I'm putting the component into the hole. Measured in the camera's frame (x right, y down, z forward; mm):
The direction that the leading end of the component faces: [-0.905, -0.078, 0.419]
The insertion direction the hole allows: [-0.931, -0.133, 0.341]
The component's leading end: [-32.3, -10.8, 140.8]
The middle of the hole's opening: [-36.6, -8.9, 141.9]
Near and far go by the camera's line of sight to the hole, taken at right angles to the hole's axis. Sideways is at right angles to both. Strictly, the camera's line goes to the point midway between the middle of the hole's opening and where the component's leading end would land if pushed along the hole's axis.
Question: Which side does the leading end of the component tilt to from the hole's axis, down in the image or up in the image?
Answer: Down
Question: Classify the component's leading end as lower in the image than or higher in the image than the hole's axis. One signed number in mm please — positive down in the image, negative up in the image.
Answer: -2.4
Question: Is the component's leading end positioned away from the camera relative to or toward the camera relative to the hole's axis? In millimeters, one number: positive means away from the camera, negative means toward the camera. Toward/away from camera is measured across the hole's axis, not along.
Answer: +0.5
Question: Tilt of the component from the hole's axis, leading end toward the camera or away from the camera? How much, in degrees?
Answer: Away, 5°
